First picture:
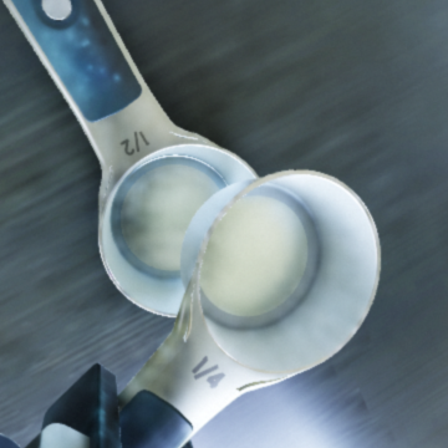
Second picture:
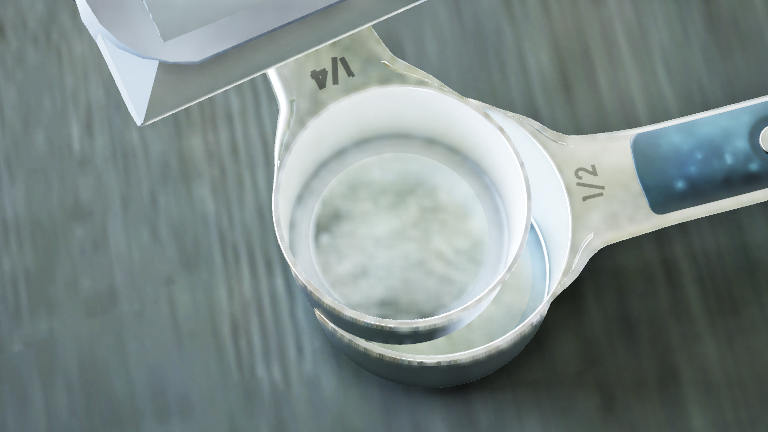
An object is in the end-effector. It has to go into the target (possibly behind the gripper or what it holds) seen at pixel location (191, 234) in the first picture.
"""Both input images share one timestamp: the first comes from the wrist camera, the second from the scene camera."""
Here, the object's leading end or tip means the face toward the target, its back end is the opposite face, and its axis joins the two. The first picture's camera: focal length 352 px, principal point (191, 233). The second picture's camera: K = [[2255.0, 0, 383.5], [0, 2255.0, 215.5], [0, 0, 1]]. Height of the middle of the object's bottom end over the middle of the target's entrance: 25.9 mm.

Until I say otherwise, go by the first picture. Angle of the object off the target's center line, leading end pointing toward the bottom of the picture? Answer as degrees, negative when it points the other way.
4

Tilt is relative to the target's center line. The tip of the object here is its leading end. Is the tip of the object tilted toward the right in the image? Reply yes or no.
no

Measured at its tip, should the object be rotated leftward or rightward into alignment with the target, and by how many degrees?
Rightward, 3°

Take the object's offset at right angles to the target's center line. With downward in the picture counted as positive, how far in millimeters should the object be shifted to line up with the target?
-2.9 mm

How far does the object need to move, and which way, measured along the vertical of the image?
2.9 mm toward the top

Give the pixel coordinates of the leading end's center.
(253, 257)

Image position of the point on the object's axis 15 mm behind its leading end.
(275, 267)

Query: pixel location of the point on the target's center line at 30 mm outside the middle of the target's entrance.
(212, 255)

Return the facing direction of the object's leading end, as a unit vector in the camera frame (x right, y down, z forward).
[-0.29, -0.16, 0.95]

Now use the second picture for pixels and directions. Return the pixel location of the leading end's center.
(398, 238)

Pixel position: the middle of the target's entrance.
(429, 223)

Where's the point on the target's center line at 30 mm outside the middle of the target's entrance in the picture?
(428, 174)

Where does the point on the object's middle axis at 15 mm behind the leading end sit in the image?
(400, 217)

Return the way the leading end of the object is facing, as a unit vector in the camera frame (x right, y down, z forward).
[-0.02, 0.33, 0.94]

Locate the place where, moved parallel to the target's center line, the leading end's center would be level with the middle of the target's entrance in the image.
(401, 278)

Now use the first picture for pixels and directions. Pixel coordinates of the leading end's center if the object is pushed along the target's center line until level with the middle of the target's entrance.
(228, 239)
